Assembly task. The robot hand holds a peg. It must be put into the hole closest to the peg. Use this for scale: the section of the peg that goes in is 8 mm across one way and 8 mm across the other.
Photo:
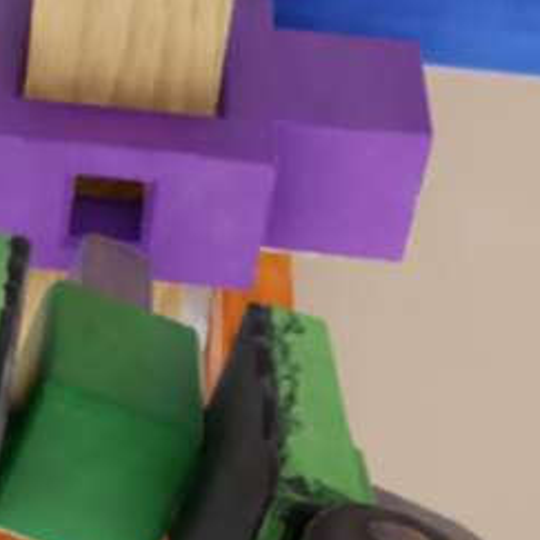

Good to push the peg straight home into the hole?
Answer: Not yet. Swing the peg's back end 14 degrees farther from the camera, pivoting on its leading end. Turn it 16 degrees counterclockwise, as seen from its back end. Then guide it straight in.

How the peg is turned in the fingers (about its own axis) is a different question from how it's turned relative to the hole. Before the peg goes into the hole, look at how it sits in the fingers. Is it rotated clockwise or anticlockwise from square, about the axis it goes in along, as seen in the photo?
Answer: It's rotated clockwise from square.
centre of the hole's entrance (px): (107, 214)
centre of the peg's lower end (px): (107, 260)
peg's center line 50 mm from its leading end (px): (91, 476)
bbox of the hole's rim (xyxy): [63, 176, 152, 251]
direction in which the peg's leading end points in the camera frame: [0.12, -0.46, 0.88]
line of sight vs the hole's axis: 34 degrees
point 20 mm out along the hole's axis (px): (97, 320)
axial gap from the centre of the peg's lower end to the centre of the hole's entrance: 8.3 mm
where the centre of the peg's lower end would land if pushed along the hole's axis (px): (110, 217)
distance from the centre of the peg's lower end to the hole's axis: 0.7 mm
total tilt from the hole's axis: 14 degrees
